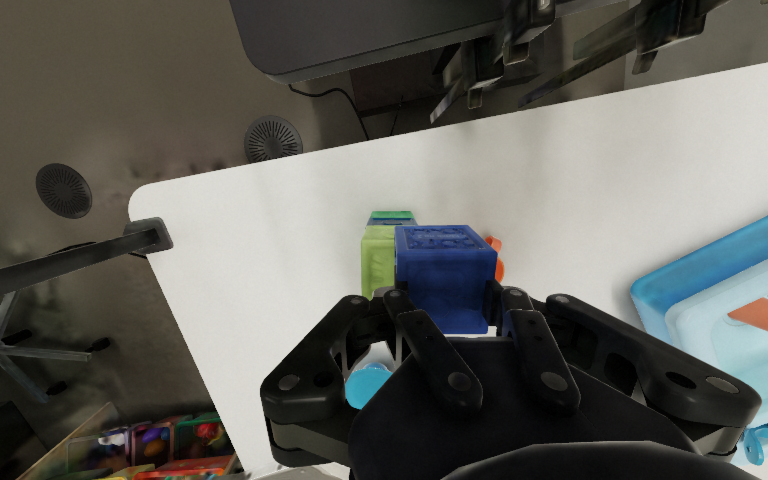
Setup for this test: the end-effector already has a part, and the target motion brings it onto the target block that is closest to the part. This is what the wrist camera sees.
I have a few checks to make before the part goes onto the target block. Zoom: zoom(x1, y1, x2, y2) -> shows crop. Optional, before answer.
zoom(300, 120, 540, 360)
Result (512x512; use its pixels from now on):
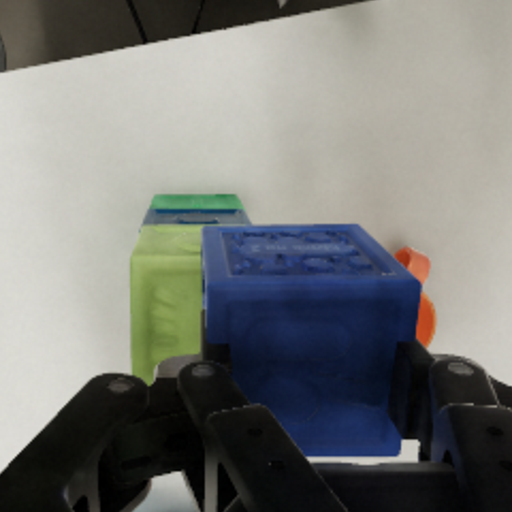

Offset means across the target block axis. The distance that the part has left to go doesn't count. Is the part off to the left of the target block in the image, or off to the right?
It's off to the right.

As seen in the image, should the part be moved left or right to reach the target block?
Left
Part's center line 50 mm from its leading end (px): x=306, y=370
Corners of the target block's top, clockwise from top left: x=128, y=256, x=280, y=257, x=273, y=391, x=131, y=390

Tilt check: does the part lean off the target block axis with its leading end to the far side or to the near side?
Near side

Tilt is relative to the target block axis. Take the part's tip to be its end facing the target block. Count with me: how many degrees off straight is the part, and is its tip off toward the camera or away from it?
4 degrees, toward the camera.
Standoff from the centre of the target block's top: 3 mm

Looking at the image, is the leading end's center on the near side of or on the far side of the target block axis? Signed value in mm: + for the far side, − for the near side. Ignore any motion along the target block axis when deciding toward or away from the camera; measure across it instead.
-6
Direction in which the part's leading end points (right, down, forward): [0.02, -0.33, 0.94]
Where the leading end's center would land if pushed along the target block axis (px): x=275, y=292

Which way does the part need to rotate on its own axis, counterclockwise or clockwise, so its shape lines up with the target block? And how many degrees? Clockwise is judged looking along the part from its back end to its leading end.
Clockwise, 1°
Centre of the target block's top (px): x=203, y=326
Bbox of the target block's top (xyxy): [128, 256, 280, 391]
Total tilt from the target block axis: 4°
